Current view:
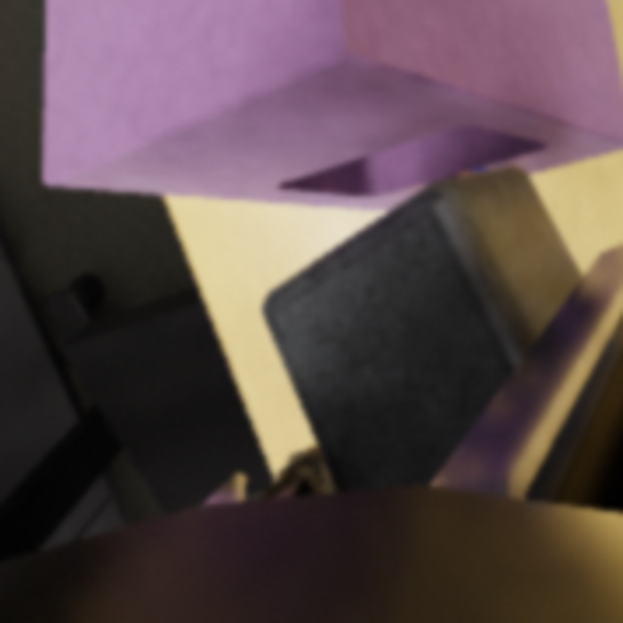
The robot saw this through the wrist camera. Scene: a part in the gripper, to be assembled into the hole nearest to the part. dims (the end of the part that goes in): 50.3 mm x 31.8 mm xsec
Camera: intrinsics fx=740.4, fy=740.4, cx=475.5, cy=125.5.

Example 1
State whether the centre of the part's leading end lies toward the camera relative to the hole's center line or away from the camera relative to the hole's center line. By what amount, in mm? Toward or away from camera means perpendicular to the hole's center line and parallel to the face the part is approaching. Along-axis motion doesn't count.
Hard to tell from this view: probably between 24 mm toward and 10 mm toward. I'd look again from closer, or from another side.
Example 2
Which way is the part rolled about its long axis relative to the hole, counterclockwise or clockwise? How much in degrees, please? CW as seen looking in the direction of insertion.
0°
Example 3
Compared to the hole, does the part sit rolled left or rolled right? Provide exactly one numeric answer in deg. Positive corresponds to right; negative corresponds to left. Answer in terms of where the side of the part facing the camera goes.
0
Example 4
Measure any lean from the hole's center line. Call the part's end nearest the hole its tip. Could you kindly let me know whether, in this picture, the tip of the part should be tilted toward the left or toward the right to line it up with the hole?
The tip should be tilted toward the right.
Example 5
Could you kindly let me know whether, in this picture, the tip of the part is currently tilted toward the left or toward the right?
The tip is tilted toward the left.
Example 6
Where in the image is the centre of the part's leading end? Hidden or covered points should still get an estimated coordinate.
(388, 226)
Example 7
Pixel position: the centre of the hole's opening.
(412, 167)
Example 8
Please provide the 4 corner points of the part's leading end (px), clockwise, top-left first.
(253, 295), (436, 175), (520, 158), (354, 262)
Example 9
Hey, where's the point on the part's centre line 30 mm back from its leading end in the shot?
(460, 374)
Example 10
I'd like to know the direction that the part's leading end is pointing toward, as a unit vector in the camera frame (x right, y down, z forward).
[-0.46, -0.86, 0.21]
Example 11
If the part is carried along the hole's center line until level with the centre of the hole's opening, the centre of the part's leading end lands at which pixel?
(380, 155)
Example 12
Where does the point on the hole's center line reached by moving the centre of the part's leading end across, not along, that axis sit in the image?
(420, 231)
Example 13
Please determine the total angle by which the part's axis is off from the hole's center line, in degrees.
19°
